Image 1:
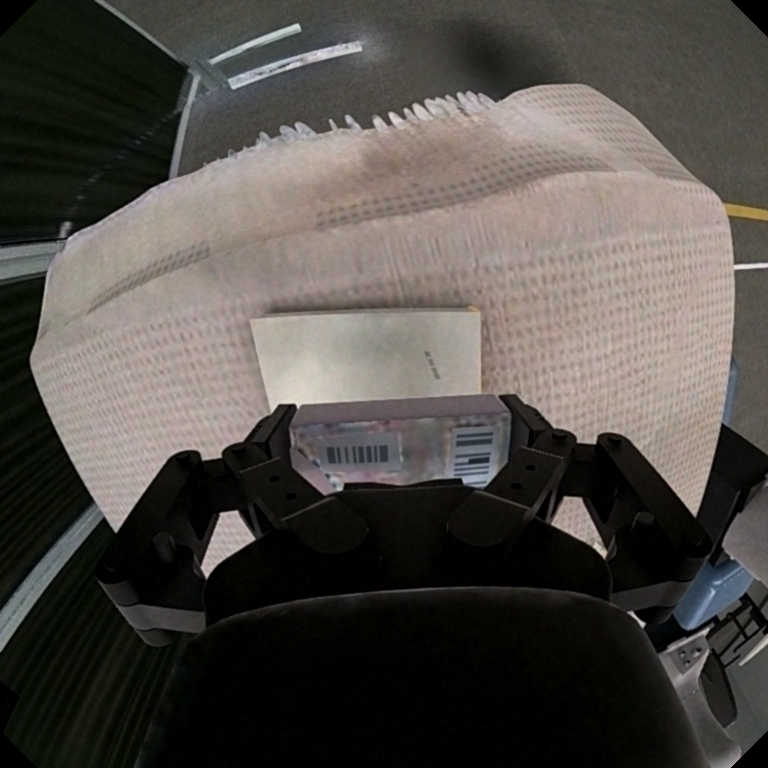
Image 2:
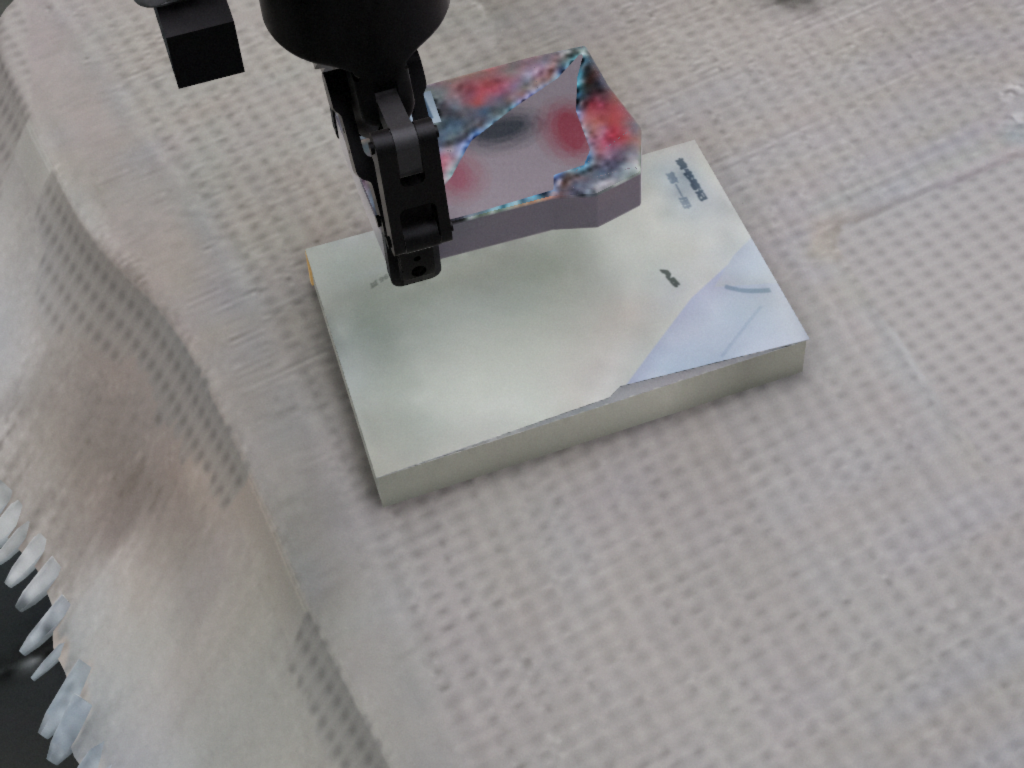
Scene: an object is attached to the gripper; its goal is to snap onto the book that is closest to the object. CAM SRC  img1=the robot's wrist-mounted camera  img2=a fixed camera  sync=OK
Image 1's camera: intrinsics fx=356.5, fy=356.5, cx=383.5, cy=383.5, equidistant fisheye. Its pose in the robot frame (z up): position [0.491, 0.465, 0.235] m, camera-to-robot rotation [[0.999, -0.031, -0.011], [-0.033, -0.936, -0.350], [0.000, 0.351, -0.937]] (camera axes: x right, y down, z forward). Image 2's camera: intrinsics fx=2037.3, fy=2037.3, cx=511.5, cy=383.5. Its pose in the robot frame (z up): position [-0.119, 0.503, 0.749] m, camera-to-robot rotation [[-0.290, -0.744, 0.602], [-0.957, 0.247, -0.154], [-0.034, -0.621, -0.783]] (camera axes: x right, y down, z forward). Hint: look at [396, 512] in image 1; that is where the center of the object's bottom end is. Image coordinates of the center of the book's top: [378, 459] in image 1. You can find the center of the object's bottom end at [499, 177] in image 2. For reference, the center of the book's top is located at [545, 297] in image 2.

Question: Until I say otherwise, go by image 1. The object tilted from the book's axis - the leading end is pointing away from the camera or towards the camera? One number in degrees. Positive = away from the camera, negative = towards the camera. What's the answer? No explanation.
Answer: 1
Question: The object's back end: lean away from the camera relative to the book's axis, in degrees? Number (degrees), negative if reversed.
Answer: -1
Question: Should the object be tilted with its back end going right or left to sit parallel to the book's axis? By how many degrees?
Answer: 1° left
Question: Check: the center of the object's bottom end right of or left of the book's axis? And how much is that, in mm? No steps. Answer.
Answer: 10.2 mm right
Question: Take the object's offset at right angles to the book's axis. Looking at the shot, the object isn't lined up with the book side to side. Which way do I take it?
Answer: Left
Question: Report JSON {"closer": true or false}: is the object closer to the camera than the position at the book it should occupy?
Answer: {"closer": true}
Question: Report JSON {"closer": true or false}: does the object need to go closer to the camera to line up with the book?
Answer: {"closer": false}
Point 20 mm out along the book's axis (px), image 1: [377, 476]
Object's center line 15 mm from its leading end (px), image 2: [497, 153]
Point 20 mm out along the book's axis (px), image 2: [544, 268]
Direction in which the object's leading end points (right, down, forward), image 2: [0.06, 0.63, 0.78]
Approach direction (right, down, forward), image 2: [0.03, 0.62, 0.78]
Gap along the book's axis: 75.0 mm
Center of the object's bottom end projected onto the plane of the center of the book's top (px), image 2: [505, 289]
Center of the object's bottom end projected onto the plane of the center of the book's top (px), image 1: [392, 438]
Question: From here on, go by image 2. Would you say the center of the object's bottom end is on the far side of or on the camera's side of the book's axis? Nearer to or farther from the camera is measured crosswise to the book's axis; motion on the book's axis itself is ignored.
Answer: Far side
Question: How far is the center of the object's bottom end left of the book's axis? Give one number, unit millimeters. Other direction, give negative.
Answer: 18.4
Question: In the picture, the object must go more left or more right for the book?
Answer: More right
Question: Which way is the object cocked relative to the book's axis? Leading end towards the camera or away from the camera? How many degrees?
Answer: 1° towards
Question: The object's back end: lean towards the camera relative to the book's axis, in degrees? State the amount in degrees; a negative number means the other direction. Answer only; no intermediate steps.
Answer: -1
